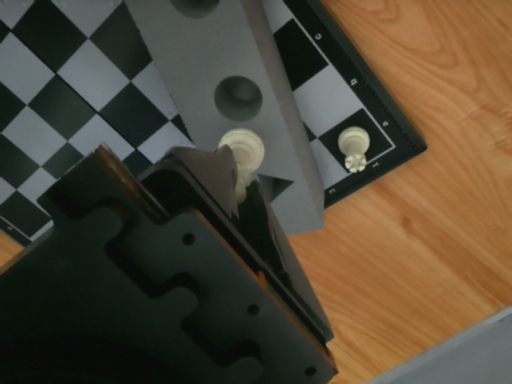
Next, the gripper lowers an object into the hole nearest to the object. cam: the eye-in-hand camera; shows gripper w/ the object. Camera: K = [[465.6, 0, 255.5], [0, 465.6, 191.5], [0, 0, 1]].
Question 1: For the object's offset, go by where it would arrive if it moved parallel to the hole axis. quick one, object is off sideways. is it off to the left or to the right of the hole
to the right

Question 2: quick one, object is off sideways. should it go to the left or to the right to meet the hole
to the left

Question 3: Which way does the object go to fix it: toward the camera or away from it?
Toward the camera, 7.2 mm.

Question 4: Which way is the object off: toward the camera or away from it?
Away from the camera, 7.2 mm.

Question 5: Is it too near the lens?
No

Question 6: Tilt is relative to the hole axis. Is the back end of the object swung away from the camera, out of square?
No

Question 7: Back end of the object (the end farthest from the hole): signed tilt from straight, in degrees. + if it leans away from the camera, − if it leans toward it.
-5°
